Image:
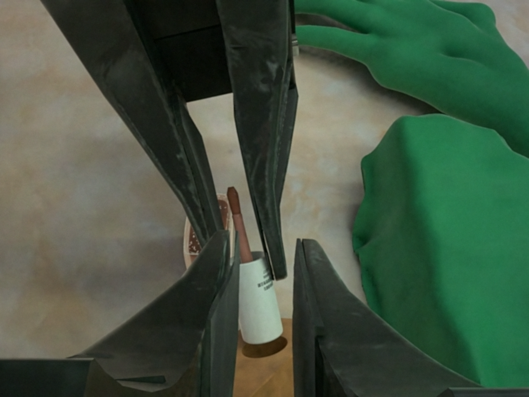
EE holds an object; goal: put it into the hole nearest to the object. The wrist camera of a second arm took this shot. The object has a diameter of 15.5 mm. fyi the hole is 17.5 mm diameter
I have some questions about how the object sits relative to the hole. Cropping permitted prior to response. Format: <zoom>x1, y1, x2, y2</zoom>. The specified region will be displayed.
<zoom>140, 157, 380, 397</zoom>
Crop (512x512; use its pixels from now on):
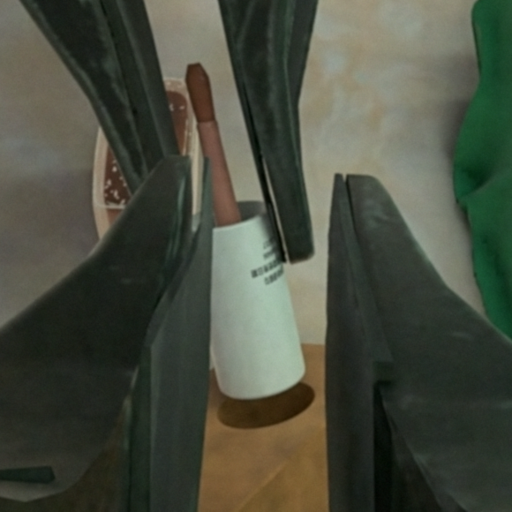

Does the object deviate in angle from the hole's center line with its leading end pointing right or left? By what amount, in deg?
Left, 1 degree

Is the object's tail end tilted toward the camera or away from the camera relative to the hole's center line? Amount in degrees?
0 degrees

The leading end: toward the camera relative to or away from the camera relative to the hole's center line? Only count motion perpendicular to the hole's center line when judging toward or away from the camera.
Away

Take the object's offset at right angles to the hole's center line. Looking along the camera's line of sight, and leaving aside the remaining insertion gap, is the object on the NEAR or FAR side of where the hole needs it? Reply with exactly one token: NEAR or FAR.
FAR
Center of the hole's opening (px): (265, 404)
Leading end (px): (263, 381)
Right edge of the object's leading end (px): (305, 371)
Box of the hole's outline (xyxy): [217, 380, 315, 429]
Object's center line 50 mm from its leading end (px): (203, 110)
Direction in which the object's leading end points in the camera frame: [0.20, 0.96, 0.19]
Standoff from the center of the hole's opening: 2.2 mm
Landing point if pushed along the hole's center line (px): (265, 392)
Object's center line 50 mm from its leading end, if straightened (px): (200, 111)
